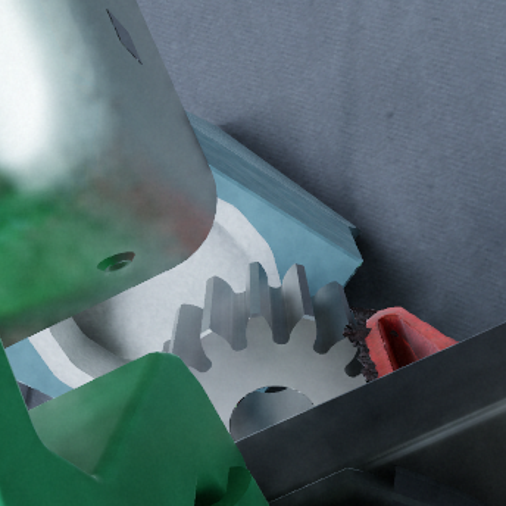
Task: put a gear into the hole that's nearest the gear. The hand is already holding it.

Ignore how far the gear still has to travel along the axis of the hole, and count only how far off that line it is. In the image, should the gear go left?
Yes
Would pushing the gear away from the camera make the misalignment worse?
Yes
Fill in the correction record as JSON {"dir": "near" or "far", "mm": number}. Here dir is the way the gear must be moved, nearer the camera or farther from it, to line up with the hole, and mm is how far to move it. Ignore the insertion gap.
{"dir": "near", "mm": 3}
